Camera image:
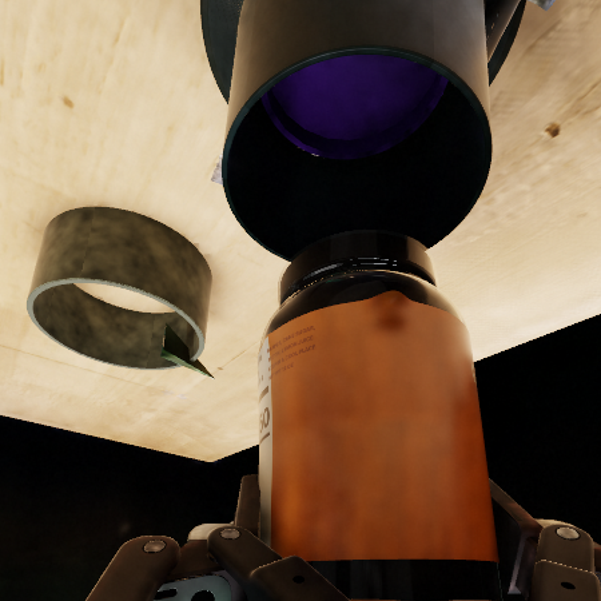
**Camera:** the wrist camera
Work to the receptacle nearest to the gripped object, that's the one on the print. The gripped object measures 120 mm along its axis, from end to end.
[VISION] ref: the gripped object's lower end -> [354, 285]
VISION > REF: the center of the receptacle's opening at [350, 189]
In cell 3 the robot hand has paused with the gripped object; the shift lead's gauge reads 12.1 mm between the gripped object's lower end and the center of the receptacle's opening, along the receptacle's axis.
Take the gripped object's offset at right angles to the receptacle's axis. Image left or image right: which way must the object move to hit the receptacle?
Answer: Image left

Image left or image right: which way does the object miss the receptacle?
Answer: Image right

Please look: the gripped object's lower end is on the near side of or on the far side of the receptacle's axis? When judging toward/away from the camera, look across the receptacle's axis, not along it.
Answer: far side

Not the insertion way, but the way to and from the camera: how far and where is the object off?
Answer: 31 mm too far from the camera

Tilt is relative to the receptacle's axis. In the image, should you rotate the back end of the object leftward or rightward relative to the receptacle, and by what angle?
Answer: Leftward, 4.4°
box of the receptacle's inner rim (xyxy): [227, 56, 485, 269]
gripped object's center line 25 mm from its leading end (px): [358, 347]
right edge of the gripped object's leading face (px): [434, 278]
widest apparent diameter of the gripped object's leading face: 159 px
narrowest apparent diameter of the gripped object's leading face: 95 px
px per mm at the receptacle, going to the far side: 2.6
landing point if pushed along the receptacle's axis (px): [355, 257]
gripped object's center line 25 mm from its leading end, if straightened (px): [352, 347]
